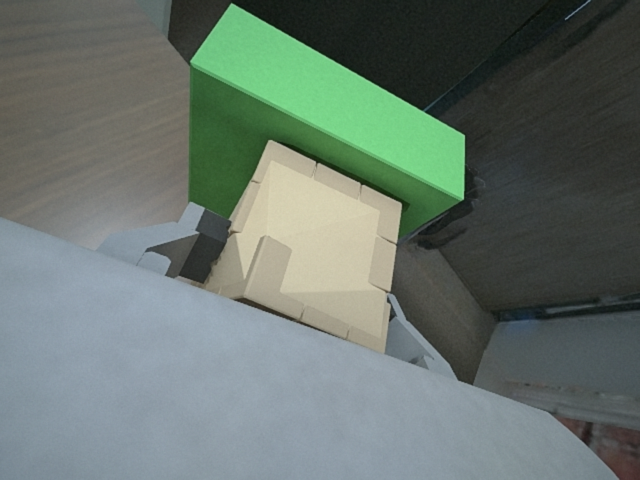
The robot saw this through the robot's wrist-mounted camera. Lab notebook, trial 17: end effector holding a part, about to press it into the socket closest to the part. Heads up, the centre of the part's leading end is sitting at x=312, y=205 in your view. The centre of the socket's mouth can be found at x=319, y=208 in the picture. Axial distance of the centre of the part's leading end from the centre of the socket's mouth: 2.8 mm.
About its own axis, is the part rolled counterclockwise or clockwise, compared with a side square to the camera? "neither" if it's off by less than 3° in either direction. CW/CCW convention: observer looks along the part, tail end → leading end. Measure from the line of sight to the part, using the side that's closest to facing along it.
Clockwise

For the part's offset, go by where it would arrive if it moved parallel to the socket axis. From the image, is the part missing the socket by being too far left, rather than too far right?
Yes

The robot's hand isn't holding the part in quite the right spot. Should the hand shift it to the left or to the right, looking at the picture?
It should shift it to the right.

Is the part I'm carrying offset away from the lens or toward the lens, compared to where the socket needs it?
It's offset toward the lens.

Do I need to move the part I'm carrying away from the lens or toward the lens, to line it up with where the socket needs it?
I need to move it away from the lens.

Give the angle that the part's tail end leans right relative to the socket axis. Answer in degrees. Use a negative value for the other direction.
0.0

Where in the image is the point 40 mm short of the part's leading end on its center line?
x=287, y=292

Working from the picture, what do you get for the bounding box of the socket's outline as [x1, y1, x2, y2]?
[245, 136, 416, 253]

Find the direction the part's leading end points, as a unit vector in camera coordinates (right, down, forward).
[0.23, -0.86, 0.45]

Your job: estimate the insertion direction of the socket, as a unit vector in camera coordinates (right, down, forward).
[0.23, -0.86, 0.46]

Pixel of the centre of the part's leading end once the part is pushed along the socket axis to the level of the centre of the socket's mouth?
x=314, y=200

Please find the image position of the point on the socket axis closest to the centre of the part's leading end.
x=318, y=213
